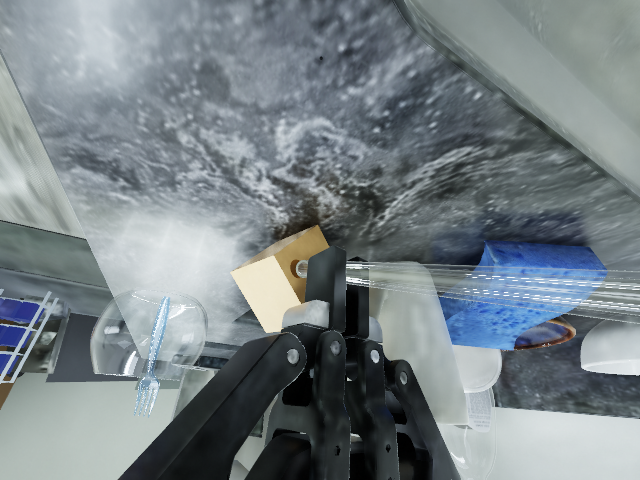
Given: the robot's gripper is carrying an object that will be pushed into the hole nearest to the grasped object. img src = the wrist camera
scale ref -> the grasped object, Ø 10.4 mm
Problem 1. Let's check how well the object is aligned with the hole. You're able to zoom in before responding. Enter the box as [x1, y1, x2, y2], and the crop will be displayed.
[250, 220, 350, 320]
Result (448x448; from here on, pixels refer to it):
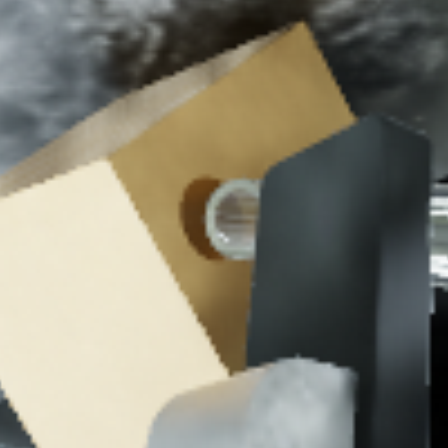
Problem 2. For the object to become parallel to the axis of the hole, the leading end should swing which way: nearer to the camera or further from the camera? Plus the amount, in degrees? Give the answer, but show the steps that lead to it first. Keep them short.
Leading end at (238, 218)
10 mm back along its center line: (280, 222)
If it were straight, that would be at (294, 201)
The difference has a component of 15.4 px nearer to the camera
At about 5.34 px/mm, that's 15.4 / 5.34 = 2.9 mm
Its tail end leans asin(2.9 / 10) = 17° that way, so its leading end points further from the camera
Final answer: 17 degrees nearer
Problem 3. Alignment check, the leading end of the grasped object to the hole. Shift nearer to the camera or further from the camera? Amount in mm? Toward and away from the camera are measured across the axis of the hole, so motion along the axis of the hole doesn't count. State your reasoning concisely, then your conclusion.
Leading end at (238, 218), hole at (213, 218)
Gap along the axis ≈ 2.0 mm
Pushed straight in, it lands at (227, 221)
Its miss has a component of 13.4 px further from the camera
Scale that way ≈ 5.41 px/mm
Offset = 13.4 / 5.41 = 2.5 mm
Final answer: 2.5 mm nearer
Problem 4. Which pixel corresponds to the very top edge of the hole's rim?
(200, 177)
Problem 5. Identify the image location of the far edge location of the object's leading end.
(271, 210)
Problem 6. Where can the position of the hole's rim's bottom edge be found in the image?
(225, 260)
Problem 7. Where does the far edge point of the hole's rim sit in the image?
(241, 210)
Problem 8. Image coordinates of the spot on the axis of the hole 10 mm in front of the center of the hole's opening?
(267, 201)
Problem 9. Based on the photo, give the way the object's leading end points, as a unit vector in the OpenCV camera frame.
[-0.56, 0.04, 0.82]
